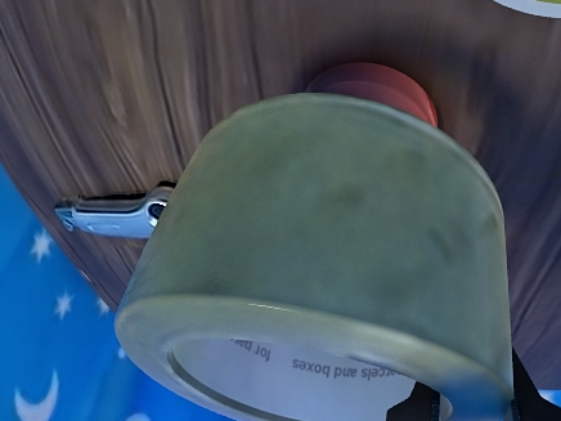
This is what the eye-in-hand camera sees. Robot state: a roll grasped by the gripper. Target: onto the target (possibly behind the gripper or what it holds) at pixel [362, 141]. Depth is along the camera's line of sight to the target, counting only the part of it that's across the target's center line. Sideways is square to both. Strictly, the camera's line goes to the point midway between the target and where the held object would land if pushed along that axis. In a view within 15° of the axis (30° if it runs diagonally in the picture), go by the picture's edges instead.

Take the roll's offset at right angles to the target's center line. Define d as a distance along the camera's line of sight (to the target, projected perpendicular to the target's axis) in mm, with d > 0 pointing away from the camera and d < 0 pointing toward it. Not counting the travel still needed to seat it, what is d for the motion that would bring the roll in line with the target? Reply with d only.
12
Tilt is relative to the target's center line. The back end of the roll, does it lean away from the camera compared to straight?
No
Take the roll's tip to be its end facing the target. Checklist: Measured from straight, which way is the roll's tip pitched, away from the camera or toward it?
The tip is pitched 2° away from the camera.
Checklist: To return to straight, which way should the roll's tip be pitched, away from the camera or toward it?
The tip should be pitched 2° toward the camera.
